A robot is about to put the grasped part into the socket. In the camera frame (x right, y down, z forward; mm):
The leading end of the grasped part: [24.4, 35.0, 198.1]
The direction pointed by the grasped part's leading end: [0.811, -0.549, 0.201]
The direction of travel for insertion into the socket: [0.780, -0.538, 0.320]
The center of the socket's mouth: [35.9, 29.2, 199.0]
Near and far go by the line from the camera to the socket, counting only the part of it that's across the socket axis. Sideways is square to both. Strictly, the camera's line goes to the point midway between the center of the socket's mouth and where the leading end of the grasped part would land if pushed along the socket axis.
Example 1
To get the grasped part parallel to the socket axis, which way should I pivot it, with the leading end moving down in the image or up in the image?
up

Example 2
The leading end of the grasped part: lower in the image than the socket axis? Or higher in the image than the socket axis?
higher

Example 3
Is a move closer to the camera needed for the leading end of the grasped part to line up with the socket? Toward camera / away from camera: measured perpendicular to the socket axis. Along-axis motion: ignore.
yes

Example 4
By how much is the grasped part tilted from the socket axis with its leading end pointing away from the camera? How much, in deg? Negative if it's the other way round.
-7
